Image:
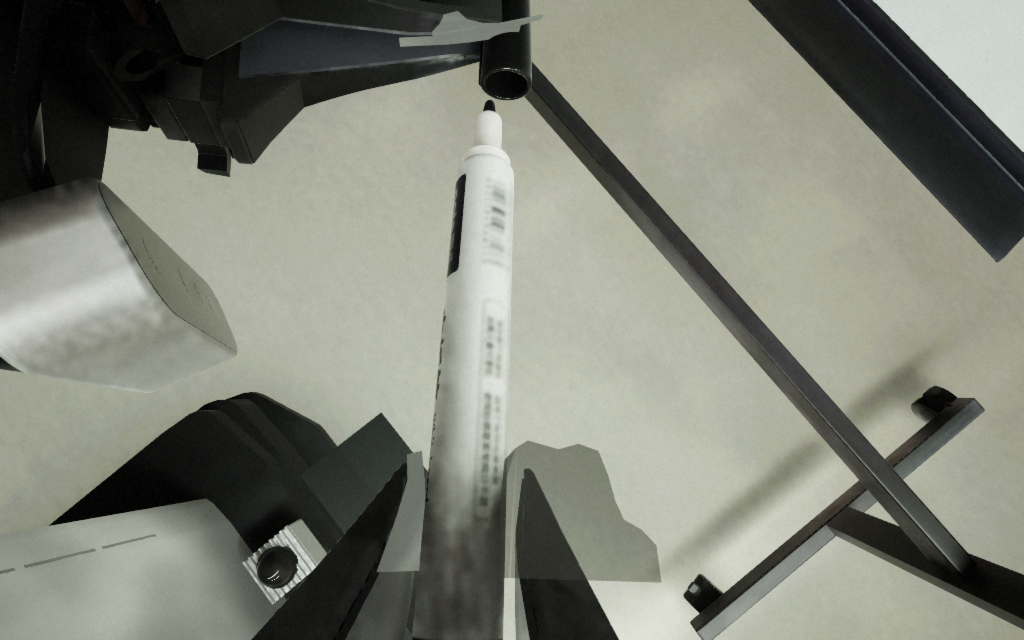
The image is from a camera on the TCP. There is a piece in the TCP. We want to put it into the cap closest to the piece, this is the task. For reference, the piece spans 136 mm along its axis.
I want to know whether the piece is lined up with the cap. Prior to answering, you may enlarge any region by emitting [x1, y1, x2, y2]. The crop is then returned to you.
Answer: [390, 50, 550, 210]
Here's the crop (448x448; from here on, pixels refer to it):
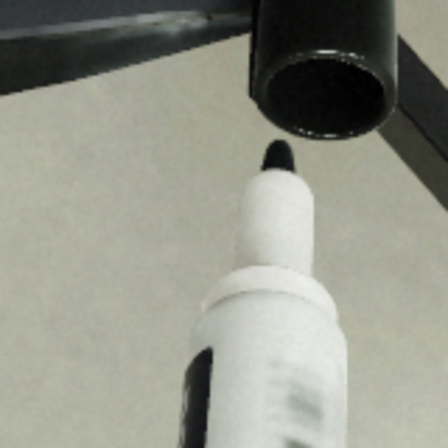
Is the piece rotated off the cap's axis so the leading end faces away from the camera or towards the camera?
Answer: Away
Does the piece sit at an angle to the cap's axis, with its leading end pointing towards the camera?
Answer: No
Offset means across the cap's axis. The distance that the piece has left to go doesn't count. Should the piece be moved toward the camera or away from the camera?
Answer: toward the camera
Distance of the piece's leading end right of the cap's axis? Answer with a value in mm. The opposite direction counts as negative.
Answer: -4.4
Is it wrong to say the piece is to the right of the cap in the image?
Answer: Yes
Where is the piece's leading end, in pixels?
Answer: (280, 143)
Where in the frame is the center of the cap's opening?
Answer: (325, 99)
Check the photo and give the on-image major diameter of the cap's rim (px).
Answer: 118
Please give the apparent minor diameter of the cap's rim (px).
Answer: 74
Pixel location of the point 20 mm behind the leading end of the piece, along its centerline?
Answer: (271, 292)
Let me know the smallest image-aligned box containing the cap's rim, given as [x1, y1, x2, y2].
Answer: [265, 60, 384, 134]
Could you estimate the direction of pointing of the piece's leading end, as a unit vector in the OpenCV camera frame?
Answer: [0.02, -0.90, 0.44]
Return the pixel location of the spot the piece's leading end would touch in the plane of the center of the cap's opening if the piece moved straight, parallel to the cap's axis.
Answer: (280, 122)
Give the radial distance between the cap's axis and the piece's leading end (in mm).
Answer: 6.0
